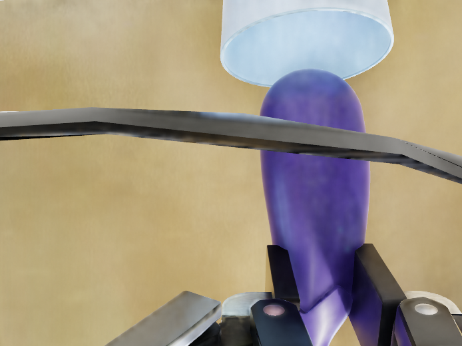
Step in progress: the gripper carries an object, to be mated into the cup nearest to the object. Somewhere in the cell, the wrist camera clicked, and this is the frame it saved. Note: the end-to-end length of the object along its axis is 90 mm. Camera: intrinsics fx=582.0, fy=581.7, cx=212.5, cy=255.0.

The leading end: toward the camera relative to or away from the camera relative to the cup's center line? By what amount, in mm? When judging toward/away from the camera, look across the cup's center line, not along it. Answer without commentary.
away, 7.0 mm

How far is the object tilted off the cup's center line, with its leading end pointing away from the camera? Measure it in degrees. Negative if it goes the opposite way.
-5

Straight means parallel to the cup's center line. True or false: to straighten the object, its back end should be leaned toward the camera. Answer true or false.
true

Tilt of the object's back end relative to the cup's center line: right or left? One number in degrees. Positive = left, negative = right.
-1

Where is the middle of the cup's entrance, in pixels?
(305, 54)

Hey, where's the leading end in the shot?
(305, 70)

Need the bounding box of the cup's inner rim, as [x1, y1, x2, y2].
[224, 11, 390, 87]

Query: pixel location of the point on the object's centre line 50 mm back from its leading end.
(317, 238)

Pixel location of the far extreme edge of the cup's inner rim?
(307, 86)

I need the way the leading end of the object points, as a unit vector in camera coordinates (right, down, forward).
[-0.07, -1.00, 0.03]

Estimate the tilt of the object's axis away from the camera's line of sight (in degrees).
72°

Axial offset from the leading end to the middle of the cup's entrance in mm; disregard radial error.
1.8 mm

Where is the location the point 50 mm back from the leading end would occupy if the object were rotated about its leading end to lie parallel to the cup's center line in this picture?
(315, 237)

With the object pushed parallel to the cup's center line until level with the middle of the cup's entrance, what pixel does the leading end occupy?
(305, 64)
